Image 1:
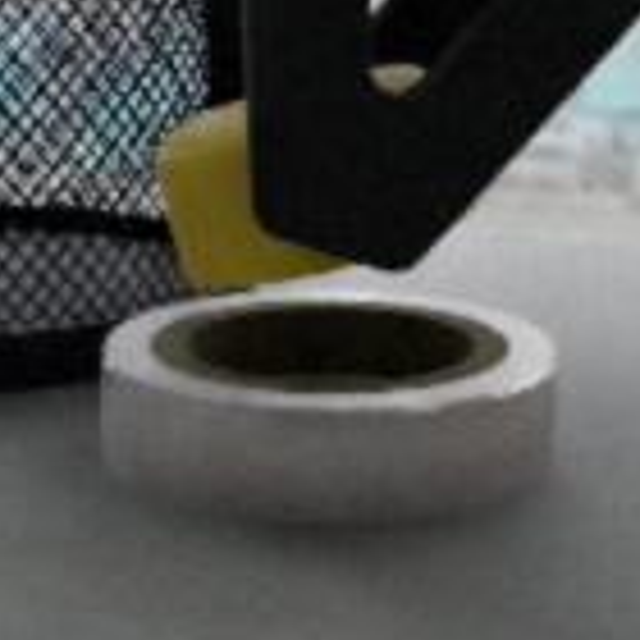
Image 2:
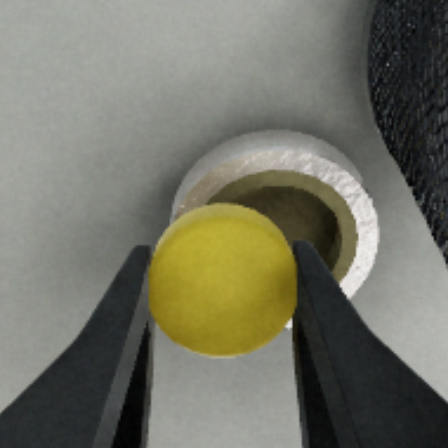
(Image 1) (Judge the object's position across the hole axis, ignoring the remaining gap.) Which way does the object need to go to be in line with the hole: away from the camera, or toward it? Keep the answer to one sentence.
It needs to go away from the camera.
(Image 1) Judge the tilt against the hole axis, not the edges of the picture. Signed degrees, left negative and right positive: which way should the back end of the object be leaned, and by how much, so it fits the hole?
+15°
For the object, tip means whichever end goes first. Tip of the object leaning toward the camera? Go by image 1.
No
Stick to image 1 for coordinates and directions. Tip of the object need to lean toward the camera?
Yes
